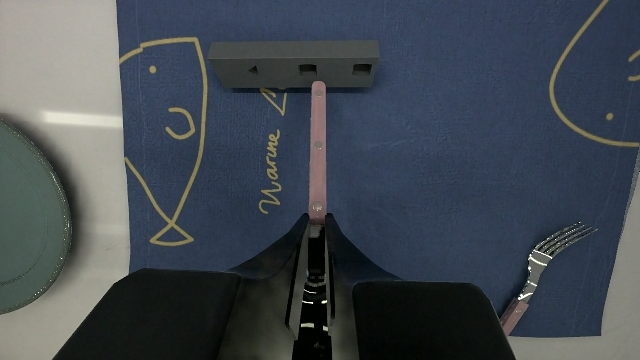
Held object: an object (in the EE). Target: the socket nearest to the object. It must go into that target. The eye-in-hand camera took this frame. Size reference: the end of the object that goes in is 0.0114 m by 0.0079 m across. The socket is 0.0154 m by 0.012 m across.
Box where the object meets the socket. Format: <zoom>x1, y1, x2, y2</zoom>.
<zoom>260, 40, 360, 140</zoom>
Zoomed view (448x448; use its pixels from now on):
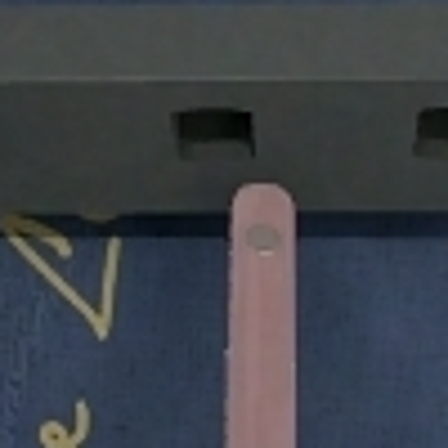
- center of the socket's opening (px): (213, 135)
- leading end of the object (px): (262, 196)
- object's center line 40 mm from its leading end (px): (259, 381)
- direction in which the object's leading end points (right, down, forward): [0.01, -0.95, 0.31]
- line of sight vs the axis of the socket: 42°
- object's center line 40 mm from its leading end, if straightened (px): (257, 377)
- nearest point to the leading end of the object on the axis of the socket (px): (210, 193)
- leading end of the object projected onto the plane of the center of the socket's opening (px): (263, 138)

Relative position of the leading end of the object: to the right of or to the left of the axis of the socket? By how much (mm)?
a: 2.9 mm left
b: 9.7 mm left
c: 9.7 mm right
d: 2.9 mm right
c

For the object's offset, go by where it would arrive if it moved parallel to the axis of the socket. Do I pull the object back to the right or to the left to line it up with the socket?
left

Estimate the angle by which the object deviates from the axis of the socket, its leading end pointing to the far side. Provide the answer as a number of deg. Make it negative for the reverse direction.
-2

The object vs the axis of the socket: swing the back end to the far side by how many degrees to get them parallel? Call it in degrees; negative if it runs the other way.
-2
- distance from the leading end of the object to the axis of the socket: 9.7 mm
